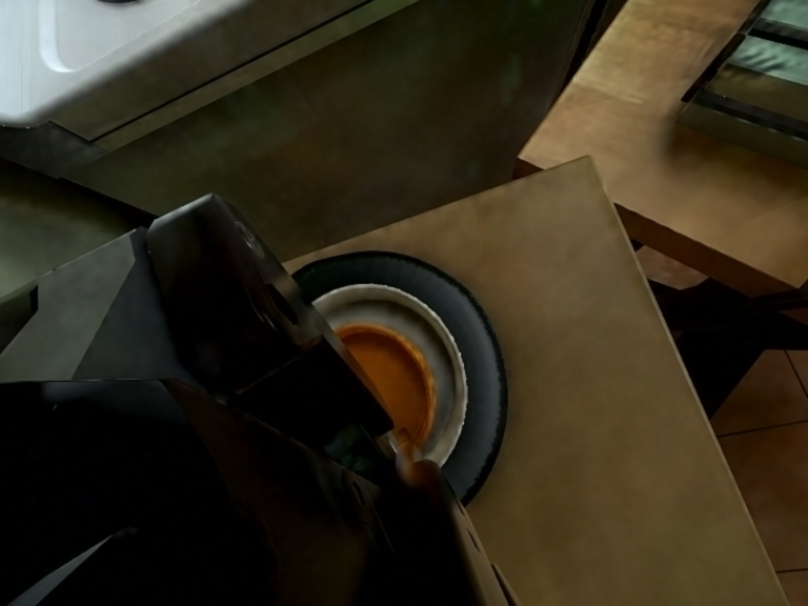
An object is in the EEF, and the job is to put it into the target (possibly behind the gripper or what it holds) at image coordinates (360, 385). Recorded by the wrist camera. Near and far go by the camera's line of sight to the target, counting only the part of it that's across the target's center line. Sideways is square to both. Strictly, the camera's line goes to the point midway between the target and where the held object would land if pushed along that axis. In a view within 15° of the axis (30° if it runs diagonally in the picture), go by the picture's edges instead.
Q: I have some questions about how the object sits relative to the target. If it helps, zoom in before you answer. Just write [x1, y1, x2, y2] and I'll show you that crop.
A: [200, 200, 560, 560]
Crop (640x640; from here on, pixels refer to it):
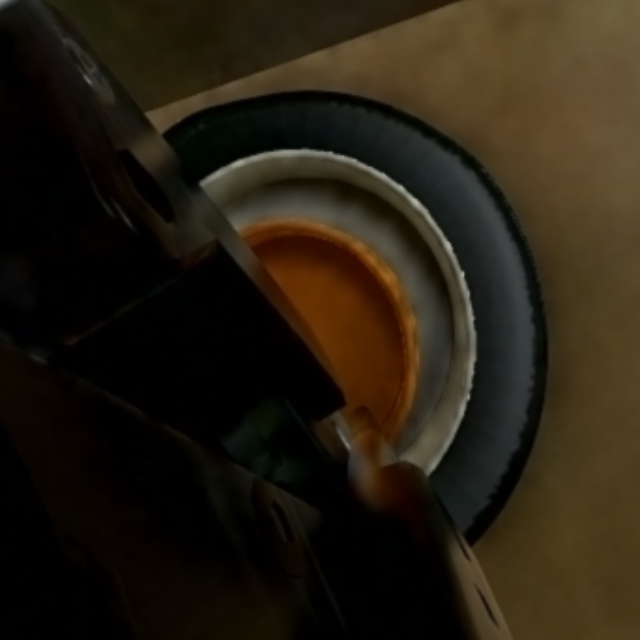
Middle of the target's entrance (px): [284, 330]
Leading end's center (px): [300, 344]
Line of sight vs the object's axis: 23.4°
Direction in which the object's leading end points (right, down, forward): [0.24, 0.12, 0.96]
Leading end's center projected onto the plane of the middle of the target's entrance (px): [306, 341]
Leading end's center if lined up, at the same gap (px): [278, 333]

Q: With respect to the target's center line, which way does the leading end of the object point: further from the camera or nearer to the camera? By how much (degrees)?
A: 1.3° nearer

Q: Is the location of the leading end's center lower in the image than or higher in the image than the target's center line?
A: Lower

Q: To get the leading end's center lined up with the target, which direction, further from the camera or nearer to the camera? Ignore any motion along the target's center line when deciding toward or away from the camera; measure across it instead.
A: Further

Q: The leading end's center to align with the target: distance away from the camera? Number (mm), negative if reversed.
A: 4.3
